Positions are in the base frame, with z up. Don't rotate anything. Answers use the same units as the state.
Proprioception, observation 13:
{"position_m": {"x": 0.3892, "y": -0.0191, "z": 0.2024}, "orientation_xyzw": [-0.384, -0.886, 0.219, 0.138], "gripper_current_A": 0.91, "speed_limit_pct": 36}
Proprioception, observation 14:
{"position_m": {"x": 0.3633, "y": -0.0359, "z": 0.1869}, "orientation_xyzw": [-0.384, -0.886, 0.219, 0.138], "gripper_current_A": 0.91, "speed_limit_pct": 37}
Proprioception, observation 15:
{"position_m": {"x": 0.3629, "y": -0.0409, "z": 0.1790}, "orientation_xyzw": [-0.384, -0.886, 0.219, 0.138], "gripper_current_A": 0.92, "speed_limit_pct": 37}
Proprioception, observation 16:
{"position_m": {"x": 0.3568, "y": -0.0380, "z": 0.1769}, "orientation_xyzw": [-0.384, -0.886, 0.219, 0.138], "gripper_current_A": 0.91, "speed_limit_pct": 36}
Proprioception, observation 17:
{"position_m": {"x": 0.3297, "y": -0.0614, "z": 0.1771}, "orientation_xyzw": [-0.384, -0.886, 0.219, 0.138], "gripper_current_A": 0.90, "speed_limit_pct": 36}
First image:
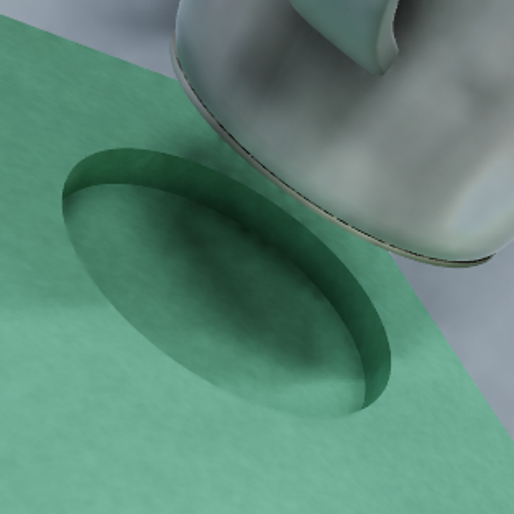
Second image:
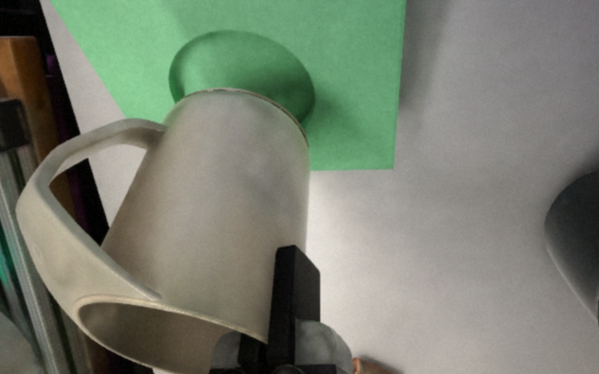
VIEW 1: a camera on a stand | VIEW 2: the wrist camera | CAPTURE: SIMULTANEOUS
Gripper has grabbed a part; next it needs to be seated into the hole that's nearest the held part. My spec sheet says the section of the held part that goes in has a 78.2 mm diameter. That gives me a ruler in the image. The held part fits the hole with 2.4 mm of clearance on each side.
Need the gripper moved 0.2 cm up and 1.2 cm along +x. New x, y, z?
{"x": 0.3417, "y": -0.0614, "z": 0.1791}
